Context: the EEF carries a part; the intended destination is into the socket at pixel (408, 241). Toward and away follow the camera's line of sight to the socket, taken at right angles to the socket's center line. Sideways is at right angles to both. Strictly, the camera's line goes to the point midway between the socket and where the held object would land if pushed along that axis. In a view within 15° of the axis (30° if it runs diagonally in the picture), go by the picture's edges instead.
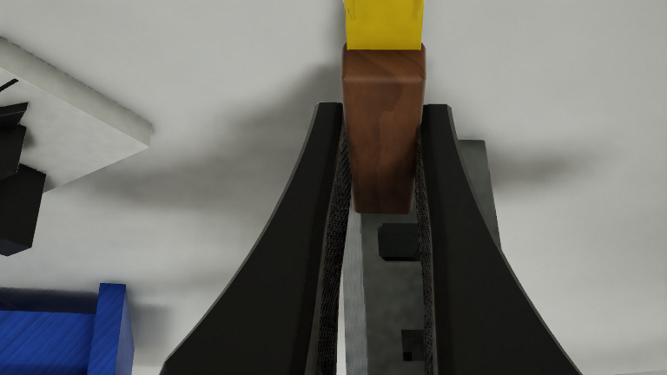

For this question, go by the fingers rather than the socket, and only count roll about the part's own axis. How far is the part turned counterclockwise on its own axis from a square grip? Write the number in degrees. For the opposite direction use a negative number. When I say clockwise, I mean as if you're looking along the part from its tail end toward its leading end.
0
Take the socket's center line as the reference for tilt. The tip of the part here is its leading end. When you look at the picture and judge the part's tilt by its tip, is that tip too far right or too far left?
The tip is too far right.
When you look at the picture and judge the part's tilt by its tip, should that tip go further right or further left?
The tip should go further left.
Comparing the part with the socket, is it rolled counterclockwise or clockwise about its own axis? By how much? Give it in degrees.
Clockwise, 5 degrees
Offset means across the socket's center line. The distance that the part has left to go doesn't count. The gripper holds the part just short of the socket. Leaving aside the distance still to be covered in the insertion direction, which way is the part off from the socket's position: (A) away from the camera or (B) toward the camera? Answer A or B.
A
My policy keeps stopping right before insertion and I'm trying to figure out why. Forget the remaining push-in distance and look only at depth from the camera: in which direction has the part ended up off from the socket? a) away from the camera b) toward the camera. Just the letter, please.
a
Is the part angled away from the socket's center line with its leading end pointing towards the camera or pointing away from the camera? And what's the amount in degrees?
Away, 4 degrees
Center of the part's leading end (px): (382, 199)
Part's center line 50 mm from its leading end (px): (383, 94)
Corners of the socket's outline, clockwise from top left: (376, 222), (437, 223), (441, 261), (379, 261)
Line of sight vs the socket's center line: 25 degrees
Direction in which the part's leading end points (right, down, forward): [0.07, 0.44, 0.89]
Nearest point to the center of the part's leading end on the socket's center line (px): (416, 227)
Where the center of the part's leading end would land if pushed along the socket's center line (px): (376, 215)
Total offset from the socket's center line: 12 mm
